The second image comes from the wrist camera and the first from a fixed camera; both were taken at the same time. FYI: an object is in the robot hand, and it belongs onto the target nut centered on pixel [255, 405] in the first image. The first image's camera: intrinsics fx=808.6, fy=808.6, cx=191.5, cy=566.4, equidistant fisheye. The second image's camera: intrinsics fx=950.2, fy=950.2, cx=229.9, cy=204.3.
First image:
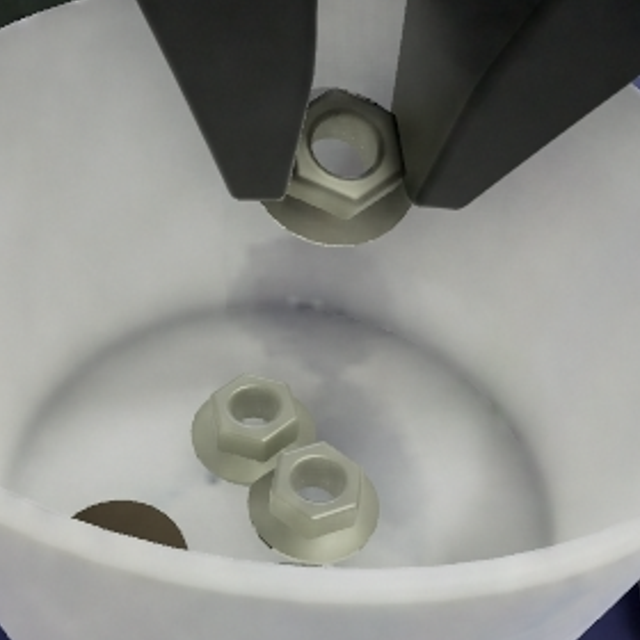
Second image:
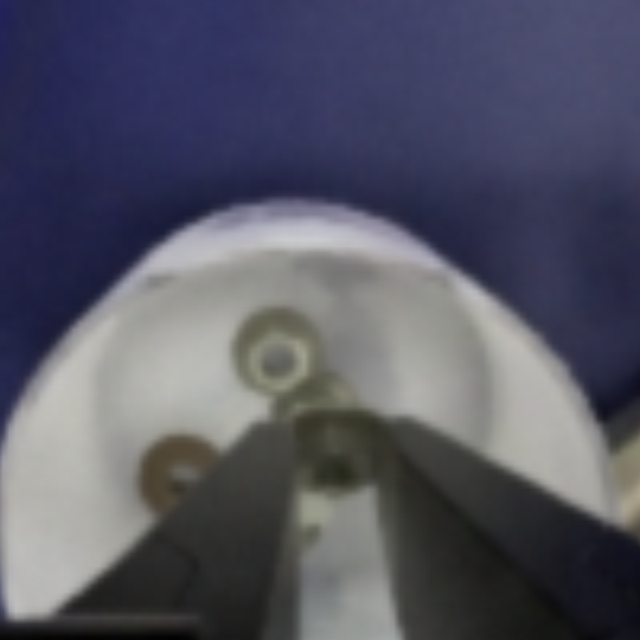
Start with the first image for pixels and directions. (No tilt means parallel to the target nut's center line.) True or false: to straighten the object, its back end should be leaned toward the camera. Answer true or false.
false

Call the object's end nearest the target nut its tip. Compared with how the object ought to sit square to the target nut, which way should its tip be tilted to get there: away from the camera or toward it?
Toward it

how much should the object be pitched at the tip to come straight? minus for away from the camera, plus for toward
+36°

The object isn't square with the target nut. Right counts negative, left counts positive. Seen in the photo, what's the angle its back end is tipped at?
-7°

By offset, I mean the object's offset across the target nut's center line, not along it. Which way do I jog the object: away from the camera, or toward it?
toward

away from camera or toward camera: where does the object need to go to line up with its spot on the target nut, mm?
toward camera, 1.9 mm

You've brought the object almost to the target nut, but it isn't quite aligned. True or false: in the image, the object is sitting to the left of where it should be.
False

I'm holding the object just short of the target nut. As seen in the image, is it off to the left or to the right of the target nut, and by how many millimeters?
To the right, 5.6 mm
